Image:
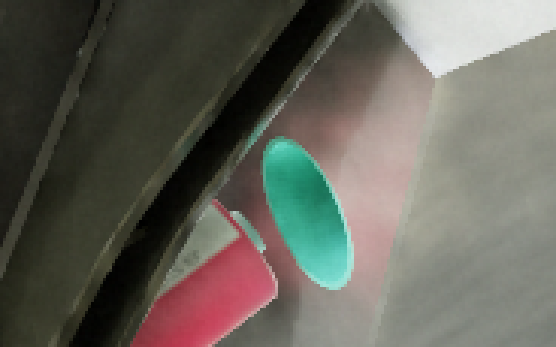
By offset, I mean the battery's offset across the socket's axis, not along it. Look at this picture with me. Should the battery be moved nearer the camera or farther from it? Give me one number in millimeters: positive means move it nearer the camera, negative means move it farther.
+6.4 mm
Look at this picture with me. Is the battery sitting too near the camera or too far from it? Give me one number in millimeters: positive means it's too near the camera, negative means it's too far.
-6.4 mm
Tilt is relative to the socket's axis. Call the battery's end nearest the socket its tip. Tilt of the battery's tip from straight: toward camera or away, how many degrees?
Toward, 13°
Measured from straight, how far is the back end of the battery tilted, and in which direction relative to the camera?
13°, away from the camera
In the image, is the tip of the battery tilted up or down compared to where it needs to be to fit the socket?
up
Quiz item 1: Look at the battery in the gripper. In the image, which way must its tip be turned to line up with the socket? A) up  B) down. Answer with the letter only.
B
